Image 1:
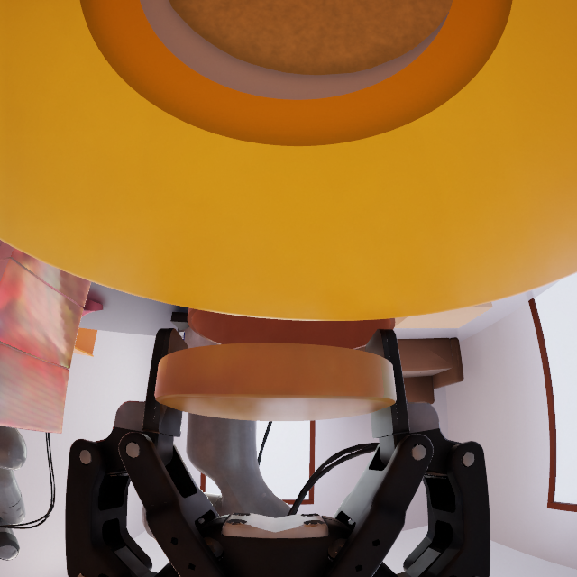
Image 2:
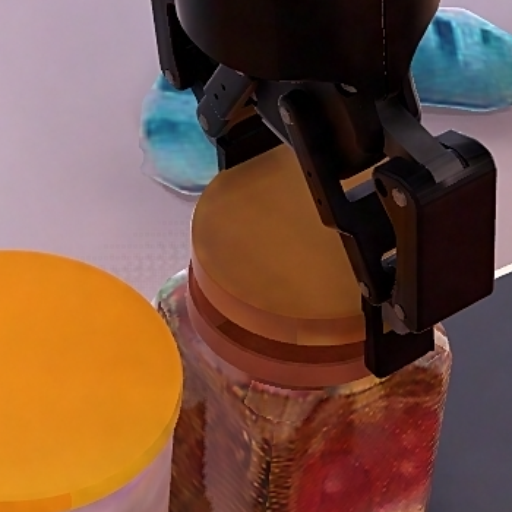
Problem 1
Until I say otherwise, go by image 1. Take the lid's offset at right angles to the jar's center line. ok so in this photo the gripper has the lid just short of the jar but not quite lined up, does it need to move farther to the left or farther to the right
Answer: farther to the right
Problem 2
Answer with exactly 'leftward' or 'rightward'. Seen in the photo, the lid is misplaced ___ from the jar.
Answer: leftward
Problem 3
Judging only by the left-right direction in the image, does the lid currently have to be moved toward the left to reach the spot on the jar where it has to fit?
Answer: No
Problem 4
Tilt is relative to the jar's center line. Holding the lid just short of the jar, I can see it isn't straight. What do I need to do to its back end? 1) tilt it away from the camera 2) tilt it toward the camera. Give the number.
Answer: 1
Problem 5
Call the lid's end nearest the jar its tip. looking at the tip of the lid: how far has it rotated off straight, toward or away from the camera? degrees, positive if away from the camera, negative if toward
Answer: +5°
